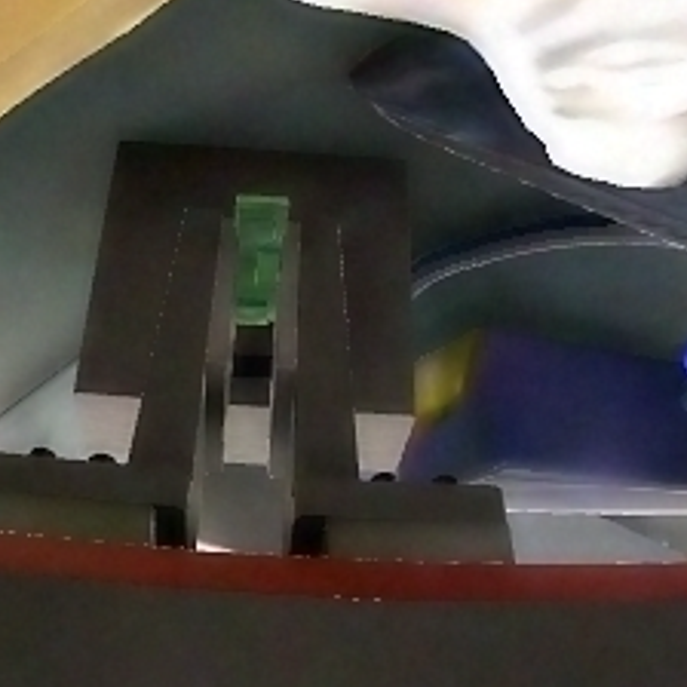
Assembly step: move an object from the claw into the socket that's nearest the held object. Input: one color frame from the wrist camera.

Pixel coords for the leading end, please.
(255, 320)
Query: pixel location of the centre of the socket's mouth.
(252, 366)
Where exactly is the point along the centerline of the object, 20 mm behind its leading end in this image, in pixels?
(258, 267)
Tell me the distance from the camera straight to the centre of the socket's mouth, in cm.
21.6 cm
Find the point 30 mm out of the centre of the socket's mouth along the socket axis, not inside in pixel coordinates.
(258, 286)
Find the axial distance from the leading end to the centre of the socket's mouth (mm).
15
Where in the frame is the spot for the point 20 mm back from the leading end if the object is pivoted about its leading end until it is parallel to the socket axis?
(259, 262)
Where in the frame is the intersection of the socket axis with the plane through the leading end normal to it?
(255, 327)
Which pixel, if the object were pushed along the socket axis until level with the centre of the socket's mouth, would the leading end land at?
(252, 359)
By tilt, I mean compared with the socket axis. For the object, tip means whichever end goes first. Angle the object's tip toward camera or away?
toward
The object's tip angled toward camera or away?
away
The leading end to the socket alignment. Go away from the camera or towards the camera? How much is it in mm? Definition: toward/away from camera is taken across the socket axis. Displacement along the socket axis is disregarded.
2 mm towards
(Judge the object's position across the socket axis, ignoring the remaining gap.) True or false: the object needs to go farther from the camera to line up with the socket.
False
